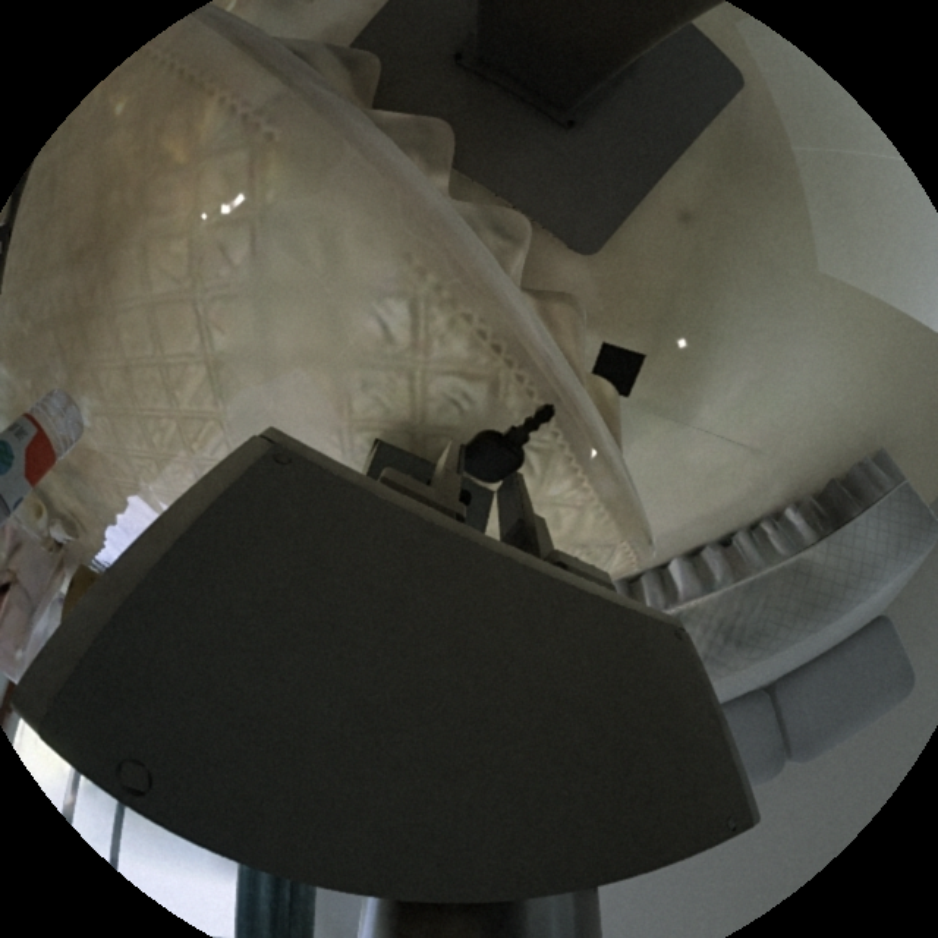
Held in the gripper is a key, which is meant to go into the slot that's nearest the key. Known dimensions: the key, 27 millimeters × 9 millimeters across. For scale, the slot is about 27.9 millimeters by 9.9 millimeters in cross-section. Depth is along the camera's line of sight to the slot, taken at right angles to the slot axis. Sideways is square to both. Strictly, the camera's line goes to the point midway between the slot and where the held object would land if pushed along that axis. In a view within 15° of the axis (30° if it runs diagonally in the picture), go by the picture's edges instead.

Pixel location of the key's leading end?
x=472, y=471

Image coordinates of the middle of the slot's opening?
x=449, y=491

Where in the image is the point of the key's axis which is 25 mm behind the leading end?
x=497, y=452

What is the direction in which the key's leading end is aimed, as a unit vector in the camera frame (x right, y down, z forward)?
[-0.45, 0.37, 0.81]

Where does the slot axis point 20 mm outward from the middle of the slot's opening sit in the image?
x=464, y=482

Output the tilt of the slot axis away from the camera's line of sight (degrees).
27

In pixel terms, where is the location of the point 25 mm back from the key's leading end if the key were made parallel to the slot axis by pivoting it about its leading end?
x=496, y=457

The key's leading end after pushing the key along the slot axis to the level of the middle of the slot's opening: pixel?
x=457, y=481

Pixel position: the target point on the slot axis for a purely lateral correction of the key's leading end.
x=464, y=482

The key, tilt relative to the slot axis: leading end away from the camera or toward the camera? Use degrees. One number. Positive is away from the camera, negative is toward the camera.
-4

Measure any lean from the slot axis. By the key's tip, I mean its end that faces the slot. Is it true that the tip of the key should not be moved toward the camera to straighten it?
Yes

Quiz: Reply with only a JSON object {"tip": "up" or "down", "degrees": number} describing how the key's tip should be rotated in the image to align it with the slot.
{"tip": "up", "degrees": 4}

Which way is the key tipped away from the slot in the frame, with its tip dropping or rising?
dropping

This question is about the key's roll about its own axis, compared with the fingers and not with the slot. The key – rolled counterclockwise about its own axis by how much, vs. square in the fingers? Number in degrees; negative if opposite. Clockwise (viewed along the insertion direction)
-1

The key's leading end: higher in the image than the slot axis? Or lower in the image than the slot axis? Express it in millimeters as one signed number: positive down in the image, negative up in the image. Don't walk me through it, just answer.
-2.7

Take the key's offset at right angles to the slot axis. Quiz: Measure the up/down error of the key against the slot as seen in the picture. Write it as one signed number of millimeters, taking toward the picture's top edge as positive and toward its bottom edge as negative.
+2.7 mm

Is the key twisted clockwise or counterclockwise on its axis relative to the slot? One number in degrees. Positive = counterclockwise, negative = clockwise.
-7

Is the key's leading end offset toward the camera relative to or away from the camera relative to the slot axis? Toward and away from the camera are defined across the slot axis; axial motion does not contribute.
away

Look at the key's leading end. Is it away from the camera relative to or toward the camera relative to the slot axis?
away
